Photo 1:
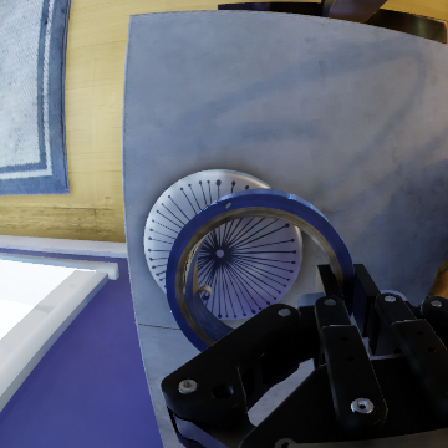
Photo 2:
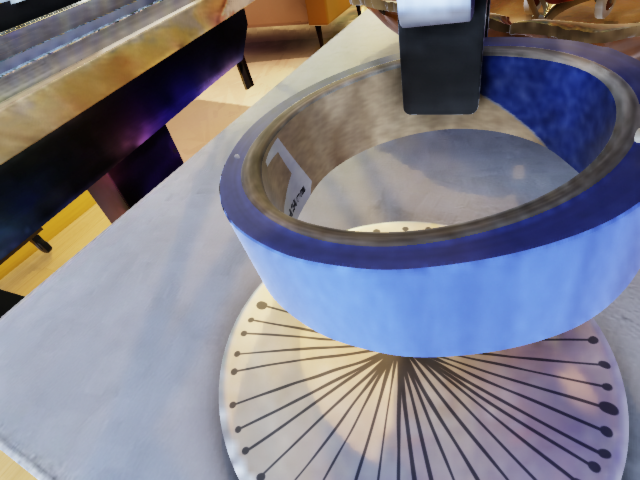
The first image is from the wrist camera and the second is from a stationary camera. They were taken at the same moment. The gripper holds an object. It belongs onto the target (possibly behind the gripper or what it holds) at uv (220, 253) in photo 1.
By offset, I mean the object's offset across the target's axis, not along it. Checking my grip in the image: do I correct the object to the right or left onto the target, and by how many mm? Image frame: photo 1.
Left, 26.2 mm
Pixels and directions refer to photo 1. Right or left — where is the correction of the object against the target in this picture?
Left
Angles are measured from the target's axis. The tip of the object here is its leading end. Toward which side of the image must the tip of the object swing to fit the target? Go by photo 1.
Left
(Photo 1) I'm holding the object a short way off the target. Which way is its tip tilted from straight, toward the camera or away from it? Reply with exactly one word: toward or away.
away
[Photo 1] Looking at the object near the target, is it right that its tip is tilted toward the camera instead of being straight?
No
